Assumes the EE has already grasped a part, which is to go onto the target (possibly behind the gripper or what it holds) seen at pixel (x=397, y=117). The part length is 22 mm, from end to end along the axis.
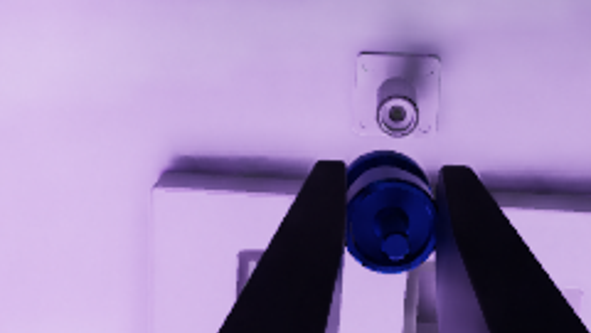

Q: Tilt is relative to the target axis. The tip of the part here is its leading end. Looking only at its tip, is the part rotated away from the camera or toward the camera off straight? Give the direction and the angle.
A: Away from the camera, 5°

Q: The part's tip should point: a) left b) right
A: b

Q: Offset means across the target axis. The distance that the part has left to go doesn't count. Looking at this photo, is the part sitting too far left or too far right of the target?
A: It's sitting too far left.

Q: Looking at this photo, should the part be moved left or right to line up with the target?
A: It should be moved right.

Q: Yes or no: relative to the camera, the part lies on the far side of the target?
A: Yes

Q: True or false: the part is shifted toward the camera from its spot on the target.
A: False

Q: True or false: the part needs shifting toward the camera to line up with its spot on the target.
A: True
